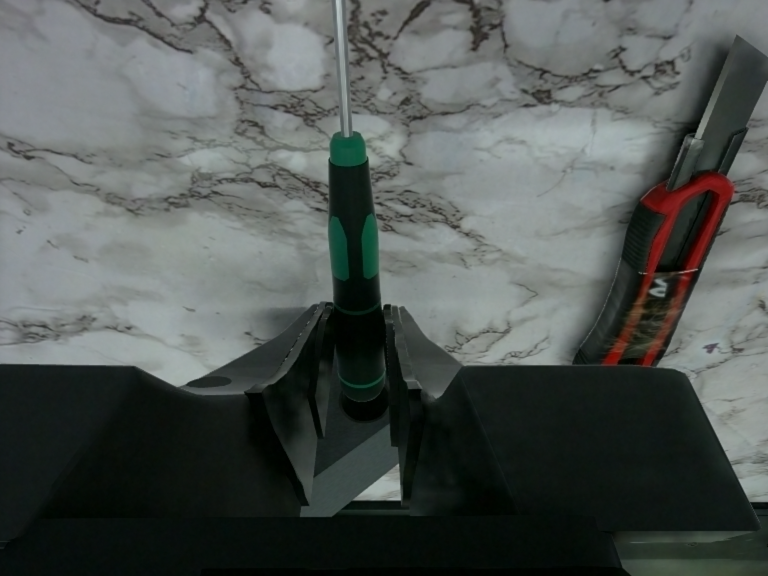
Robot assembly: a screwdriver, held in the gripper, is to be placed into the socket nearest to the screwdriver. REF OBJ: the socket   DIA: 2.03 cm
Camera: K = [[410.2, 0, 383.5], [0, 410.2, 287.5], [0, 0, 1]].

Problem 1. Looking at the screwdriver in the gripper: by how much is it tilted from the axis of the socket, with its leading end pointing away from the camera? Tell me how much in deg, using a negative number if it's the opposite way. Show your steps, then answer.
If it were straight, the screwdriver would be seen about 36° from end-on
It's seen about 37° from end-on
Its back end leans 37 - 36 = 1° further from the camera, so its leading end points nearer to the camera
Answer: -1
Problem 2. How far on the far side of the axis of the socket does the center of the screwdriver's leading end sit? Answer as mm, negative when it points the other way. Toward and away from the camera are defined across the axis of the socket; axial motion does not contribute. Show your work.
Leading end at (362, 386), socket at (365, 399)
Gap along the axis ≈ 6.5 mm
Pushed straight in, it lands at (363, 395)
Its miss has a component of 4.0 px further from the camera
Scale that way ≈ 2.01 px/mm
Offset = 4.0 / 2.01 = 2.0 mm
Answer: 2.0
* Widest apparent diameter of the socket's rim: 48 px
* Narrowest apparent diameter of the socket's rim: 41 px
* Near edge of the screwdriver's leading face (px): (363, 403)
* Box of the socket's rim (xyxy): [341, 379, 389, 420]
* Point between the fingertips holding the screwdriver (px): (357, 304)
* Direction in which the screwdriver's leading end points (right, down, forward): [0.01, 0.77, 0.64]
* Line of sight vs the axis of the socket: 35°
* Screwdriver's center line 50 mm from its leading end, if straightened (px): (356, 295)
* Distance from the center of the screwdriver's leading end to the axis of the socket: 2.1 mm
